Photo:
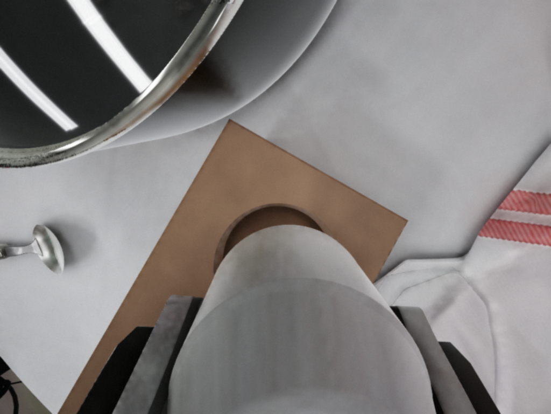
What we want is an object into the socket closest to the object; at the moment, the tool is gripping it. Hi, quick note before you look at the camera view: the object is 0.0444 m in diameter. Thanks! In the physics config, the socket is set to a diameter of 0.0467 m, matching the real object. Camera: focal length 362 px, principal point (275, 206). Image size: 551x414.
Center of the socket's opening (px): (278, 267)
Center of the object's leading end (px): (288, 302)
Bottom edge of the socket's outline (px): (278, 333)
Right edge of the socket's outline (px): (342, 267)
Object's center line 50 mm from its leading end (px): (299, 409)
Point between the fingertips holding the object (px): (292, 325)
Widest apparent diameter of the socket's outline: 130 px
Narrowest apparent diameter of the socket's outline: 128 px
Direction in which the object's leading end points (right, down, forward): [0.00, -0.05, 1.00]
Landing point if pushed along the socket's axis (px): (285, 285)

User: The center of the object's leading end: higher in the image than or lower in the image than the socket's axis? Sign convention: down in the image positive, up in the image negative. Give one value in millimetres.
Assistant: 6

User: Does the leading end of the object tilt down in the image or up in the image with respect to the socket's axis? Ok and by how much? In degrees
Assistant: Up, 5°

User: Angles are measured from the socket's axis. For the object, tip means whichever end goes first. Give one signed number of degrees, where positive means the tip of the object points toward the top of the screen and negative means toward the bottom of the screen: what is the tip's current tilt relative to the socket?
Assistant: 5
